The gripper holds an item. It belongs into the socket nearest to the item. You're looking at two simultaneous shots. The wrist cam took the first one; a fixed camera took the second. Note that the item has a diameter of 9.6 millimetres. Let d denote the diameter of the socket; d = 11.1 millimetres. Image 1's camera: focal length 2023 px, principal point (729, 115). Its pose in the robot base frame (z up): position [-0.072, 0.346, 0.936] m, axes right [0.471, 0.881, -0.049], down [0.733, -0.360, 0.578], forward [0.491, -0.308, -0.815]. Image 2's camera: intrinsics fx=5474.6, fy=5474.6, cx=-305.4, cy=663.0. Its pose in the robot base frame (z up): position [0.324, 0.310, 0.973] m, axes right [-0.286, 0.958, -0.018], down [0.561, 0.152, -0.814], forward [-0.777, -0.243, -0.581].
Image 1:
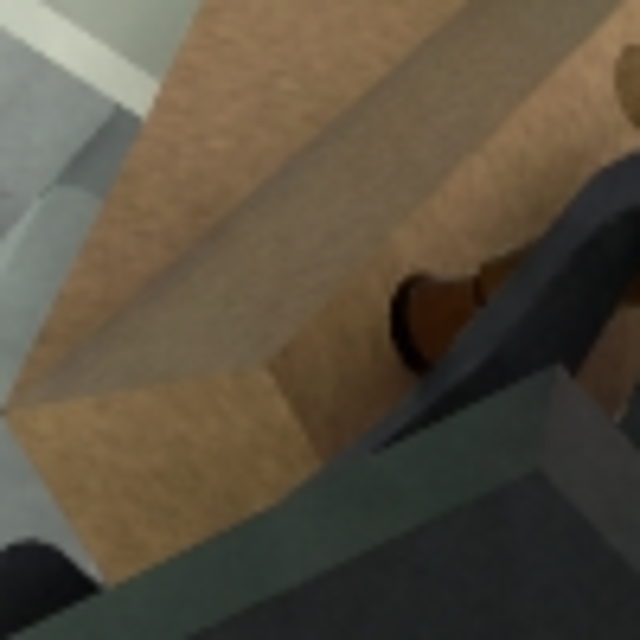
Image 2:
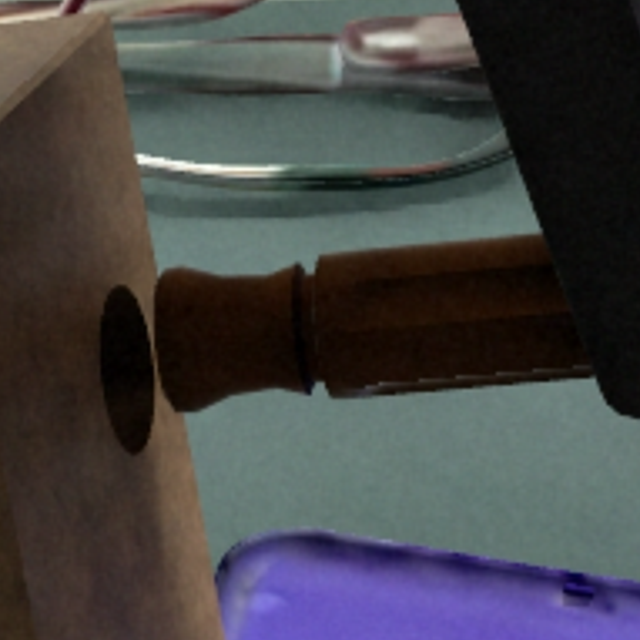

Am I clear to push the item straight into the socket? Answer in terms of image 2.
No. Tilt the item's rear end 7° toward the camera, pivoting on its leading end. Shift the item 1.6 mm down in the image. Then guide it straight in.
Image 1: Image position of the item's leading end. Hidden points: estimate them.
(437, 325)
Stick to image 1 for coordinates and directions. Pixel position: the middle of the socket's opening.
(426, 325)
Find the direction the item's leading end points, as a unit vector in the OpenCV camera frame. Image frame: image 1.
[-0.80, 0.31, 0.51]
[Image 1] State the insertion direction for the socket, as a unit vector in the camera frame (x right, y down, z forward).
[-0.84, 0.19, 0.51]
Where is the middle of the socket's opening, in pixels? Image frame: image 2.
(127, 369)
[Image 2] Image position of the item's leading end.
(166, 341)
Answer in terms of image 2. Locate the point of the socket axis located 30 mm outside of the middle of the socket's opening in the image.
(581, 326)
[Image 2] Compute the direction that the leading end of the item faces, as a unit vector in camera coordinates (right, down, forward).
[-0.96, 0.07, 0.27]
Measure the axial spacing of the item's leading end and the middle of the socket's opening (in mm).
2.7 mm
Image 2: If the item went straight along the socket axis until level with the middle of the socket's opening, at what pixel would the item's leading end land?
(125, 345)
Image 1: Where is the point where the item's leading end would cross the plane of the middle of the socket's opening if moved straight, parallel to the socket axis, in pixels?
(416, 329)
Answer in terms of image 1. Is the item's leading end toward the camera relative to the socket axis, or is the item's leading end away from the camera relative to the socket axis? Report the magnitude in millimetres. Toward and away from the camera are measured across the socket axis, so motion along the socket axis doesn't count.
Toward, 1.6 mm
